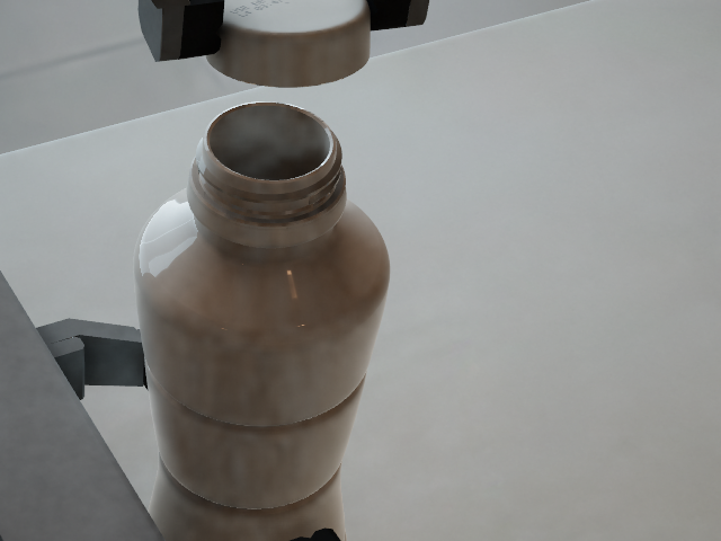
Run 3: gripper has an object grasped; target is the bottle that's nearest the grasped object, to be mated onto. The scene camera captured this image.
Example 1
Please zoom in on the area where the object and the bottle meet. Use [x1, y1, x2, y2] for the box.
[90, 0, 410, 320]
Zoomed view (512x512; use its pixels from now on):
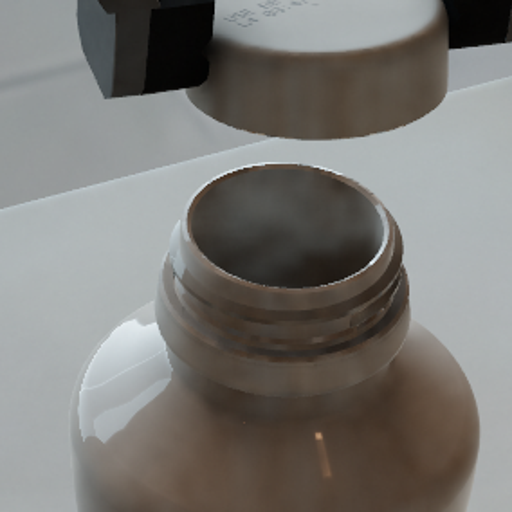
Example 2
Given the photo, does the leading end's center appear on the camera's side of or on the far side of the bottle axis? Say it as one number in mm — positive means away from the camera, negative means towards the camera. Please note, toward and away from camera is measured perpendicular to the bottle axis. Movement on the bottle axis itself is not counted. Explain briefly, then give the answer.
Leading end at (316, 86), bottle at (287, 224)
Gap along the axis ≈ 30.5 mm
Pushed straight on, it lands at (305, 249)
Its miss has a component of 23.5 px towards the camera
Scale that way ≈ 4.04 px/mm
Offset = 23.5 / 4.04 = 5.8 mm
Answer: -5.8
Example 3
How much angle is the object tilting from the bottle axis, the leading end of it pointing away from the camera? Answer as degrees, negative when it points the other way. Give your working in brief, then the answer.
Leading end at (316, 86)
10 mm back along its center line: (316, 23)
If it were straight, that would be at (320, 29)
The difference has a component of 7.9 px away from the camera
At about 3.94 px/mm, that's 7.9 / 3.94 = 2.0 mm
Its rear end leans asin(2.0 / 10) = 12° that way, so its leading end points towards the camera
Answer: -12
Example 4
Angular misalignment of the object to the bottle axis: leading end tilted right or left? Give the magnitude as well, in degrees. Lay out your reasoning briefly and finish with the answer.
Leading end at (316, 86)
10 mm back along its center line: (316, 23)
If it were straight, that would be at (320, 29)
The difference has a component of 4.3 px left
At about 6.92 px/mm, that's 4.3 / 6.92 = 0.6 mm
Its rear end leans asin(0.6 / 10) = 3° that way, so its leading end points right
Answer: right, 3 degrees
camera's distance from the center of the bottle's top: 49.6 cm
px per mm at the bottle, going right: 6.5
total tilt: 12 degrees
